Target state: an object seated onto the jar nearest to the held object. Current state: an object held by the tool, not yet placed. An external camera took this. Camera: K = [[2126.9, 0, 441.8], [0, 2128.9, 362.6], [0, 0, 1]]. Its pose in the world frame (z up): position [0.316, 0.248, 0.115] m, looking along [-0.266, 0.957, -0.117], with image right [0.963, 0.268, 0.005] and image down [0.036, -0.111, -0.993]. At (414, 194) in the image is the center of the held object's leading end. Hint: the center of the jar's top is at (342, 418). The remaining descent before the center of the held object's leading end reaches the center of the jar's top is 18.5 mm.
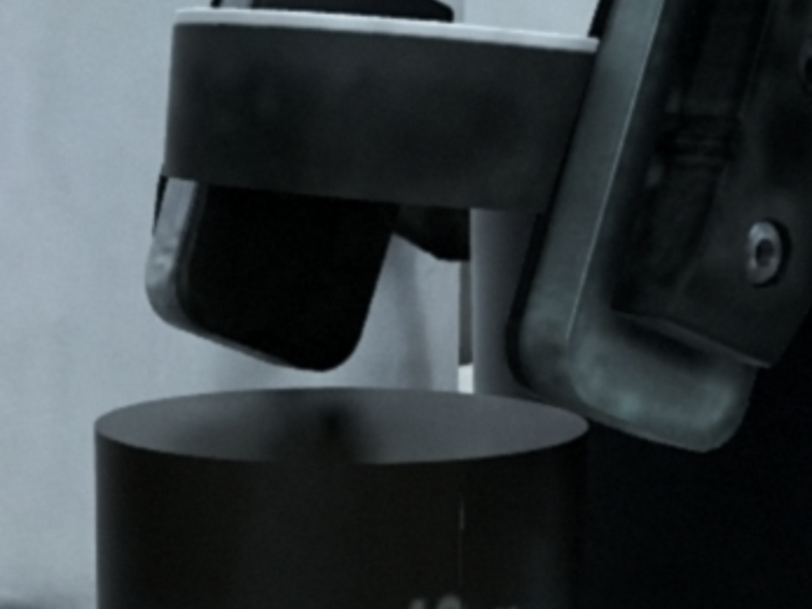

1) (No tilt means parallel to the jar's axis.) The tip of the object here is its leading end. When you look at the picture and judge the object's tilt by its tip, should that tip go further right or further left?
The tip should go further right.
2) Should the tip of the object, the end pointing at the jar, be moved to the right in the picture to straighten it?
Yes
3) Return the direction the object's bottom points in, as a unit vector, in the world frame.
[-0.07, -0.02, -1.00]
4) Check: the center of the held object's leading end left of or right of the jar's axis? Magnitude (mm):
right, 5.8 mm
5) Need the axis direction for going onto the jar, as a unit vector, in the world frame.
[0.00, 0.00, -1.00]
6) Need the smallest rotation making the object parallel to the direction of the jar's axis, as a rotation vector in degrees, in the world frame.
[1, -4, 0]
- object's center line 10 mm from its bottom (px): (424, 70)
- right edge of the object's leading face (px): (663, 214)
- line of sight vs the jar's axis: 82°
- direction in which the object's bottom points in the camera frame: [-0.08, 0.99, 0.11]
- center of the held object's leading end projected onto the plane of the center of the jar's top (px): (413, 419)
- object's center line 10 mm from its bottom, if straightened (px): (414, 69)
